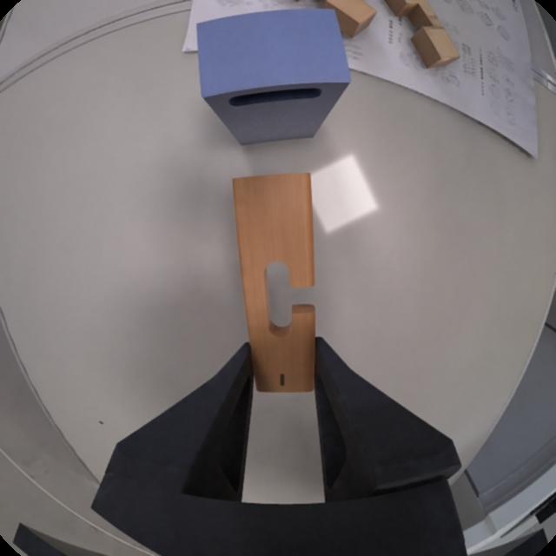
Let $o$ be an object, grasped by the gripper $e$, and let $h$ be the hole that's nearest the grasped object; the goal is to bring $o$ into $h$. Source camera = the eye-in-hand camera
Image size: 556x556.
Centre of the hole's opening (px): (275, 96)
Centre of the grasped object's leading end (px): (271, 175)
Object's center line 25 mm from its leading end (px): (275, 243)
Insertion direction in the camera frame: [-0.12, -0.94, -0.31]
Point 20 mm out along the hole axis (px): (283, 156)
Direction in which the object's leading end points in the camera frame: [-0.06, -0.95, -0.31]
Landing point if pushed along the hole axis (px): (262, 111)

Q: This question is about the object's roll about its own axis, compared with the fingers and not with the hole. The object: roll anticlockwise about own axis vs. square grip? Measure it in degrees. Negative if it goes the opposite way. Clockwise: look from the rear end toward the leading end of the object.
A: +3

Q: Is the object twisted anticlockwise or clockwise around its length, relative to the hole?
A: Anticlockwise

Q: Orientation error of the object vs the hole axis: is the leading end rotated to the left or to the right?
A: Right

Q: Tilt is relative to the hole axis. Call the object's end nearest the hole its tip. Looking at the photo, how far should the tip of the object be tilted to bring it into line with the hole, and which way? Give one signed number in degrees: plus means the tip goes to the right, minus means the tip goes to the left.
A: -3°

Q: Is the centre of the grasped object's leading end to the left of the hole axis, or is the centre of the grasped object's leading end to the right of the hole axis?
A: Left

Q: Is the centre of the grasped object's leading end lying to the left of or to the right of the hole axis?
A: Left

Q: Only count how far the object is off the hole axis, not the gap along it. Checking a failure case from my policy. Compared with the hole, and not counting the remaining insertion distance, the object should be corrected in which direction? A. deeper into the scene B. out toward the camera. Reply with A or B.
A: B

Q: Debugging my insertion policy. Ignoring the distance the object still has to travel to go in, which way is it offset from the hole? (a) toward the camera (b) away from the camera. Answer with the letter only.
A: b
